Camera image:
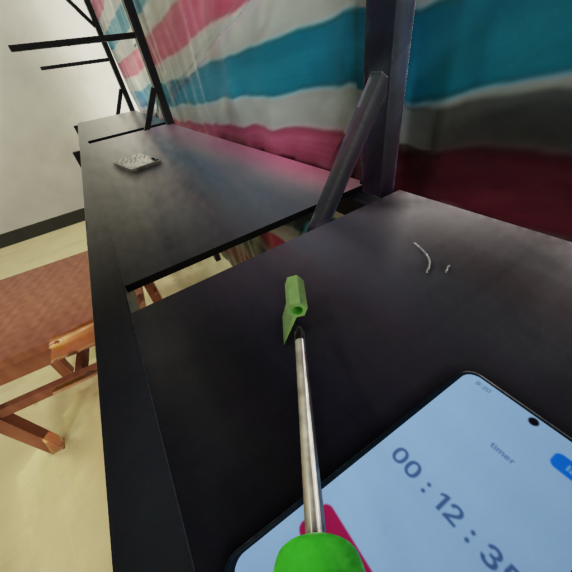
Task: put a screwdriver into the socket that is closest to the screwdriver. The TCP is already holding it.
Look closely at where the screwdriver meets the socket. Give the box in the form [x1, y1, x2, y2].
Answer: [250, 280, 350, 380]
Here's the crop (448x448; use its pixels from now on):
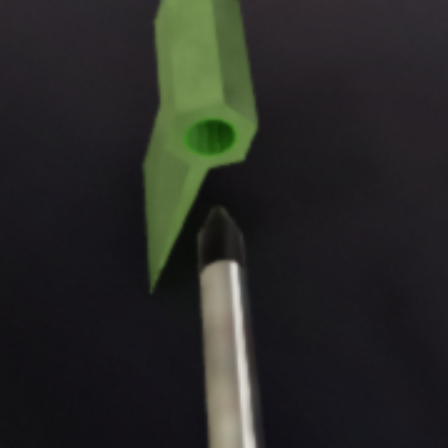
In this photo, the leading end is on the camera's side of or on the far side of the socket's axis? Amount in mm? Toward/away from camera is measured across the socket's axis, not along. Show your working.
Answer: Leading end at (217, 210), socket at (210, 137)
Gap along the axis ≈ 19.8 mm
Pushed straight in, it lands at (206, 110)
Its miss has a component of 27.3 px towards the camera
Scale that way ≈ 4.84 px/mm
Offset = 27.3 / 4.84 = 5.6 mm
Answer: Camera's side, 5.6 mm
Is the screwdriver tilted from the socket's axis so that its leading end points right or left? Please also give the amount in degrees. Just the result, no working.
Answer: Right, 1°
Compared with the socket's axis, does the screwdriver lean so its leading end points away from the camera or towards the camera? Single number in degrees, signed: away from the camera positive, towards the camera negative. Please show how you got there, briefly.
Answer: If it were straight, the screwdriver would be seen about 48° from end-on
It's seen about 32° from end-on
Its rear end leans 48 - 32 = 16° towards the camera, so its leading end points away from the camera
Answer: 16
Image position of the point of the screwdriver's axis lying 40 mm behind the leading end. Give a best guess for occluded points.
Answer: (233, 412)
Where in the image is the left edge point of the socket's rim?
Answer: (186, 140)
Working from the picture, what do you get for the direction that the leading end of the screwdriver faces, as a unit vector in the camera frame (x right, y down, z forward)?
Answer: [0.00, -0.41, 0.91]
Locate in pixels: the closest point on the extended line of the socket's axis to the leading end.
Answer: (222, 237)
